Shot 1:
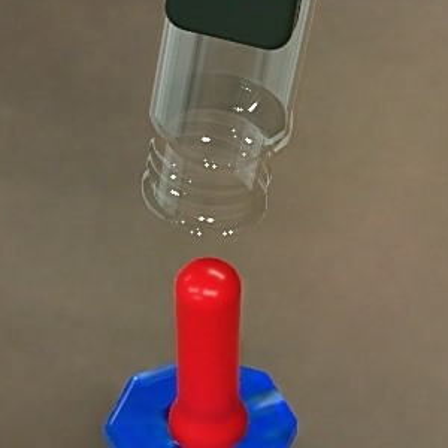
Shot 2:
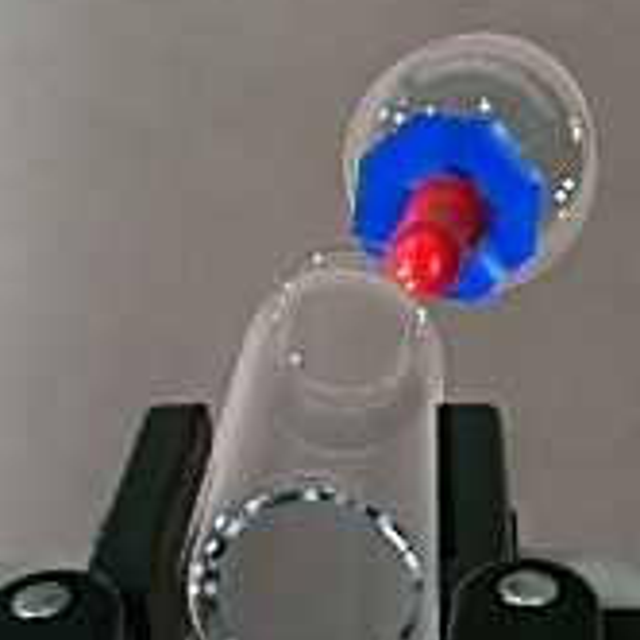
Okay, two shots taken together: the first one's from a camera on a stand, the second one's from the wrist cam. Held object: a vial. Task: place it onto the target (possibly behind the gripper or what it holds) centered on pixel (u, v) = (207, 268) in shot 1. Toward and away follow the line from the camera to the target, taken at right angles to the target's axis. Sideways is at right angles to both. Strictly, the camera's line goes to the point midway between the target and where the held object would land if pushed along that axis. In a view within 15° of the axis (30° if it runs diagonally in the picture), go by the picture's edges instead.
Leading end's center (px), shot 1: [203, 200]
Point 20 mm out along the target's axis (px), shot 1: [207, 190]
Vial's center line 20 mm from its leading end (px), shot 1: [220, 112]
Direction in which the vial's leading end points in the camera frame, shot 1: [-0.19, 0.79, 0.58]
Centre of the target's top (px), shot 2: [419, 265]
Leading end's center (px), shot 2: [348, 311]
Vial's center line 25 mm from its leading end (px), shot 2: [339, 386]
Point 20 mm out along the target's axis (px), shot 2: [402, 296]
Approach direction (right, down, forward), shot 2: [0.14, -0.09, 0.99]
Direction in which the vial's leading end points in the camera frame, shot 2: [0.01, -0.22, 0.98]
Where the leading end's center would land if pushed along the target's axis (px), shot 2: [374, 271]
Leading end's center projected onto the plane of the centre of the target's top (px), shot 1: [203, 296]
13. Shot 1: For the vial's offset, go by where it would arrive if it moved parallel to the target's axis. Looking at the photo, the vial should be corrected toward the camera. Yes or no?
No
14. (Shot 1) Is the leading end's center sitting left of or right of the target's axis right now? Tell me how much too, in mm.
0.8 mm left
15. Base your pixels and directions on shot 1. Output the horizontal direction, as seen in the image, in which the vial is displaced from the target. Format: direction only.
left
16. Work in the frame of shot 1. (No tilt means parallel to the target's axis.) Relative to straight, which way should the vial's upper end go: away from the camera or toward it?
Its upper end should go toward the camera.
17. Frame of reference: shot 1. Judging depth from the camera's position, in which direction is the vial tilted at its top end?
Away from the camera's position
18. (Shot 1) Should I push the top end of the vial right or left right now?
Left
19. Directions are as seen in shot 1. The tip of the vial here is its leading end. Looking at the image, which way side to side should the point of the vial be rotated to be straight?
Right
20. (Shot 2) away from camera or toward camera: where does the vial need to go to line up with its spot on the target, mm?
toward camera, 4.8 mm
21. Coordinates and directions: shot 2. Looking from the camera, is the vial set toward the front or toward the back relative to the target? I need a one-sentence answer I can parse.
It is set toward the back.
